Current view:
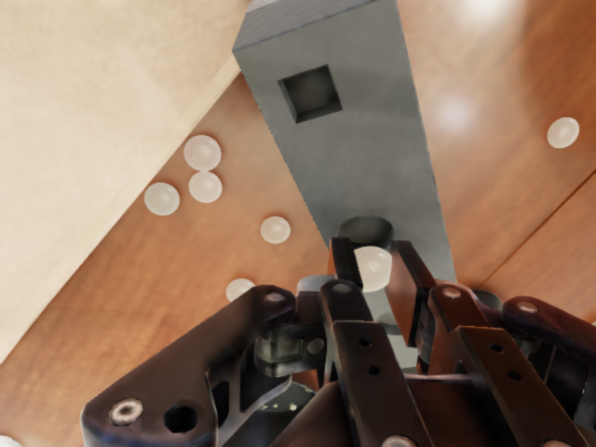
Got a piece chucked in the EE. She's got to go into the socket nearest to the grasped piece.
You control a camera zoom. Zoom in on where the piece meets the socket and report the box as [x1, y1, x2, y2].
[270, 180, 400, 310]
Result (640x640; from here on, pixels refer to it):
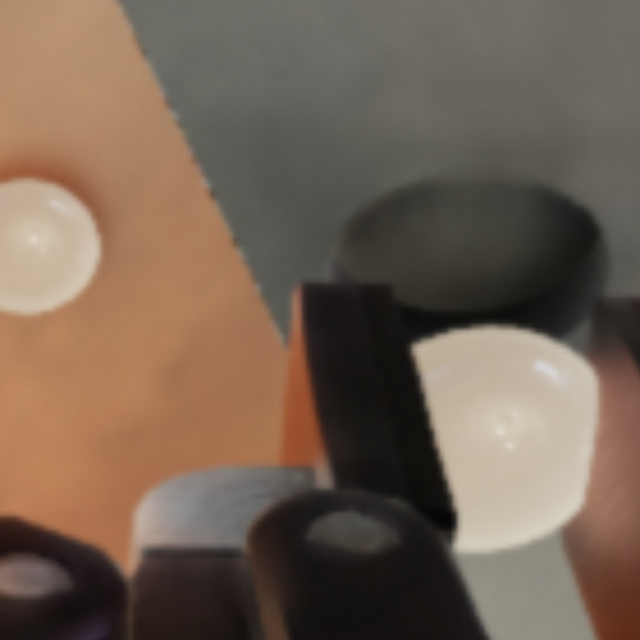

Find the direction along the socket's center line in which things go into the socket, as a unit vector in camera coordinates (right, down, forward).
[0.06, -0.70, 0.71]

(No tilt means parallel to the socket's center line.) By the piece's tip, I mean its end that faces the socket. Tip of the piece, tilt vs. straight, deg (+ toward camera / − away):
-6°

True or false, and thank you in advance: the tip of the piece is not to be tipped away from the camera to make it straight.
True

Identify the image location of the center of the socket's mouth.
(466, 273)

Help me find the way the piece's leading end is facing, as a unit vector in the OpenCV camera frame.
[-0.01, -0.62, 0.79]

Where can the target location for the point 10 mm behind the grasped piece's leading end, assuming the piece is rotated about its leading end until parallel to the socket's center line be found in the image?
(480, 506)

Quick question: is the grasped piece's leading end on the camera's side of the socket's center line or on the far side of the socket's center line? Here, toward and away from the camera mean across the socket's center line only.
far side

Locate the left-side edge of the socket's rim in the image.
(324, 281)

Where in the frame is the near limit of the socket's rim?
(460, 170)

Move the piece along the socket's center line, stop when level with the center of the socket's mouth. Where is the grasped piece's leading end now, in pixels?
(467, 288)

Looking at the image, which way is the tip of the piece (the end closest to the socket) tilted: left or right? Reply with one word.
left

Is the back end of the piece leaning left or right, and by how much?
Right, 5°

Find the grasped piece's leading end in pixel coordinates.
(474, 402)
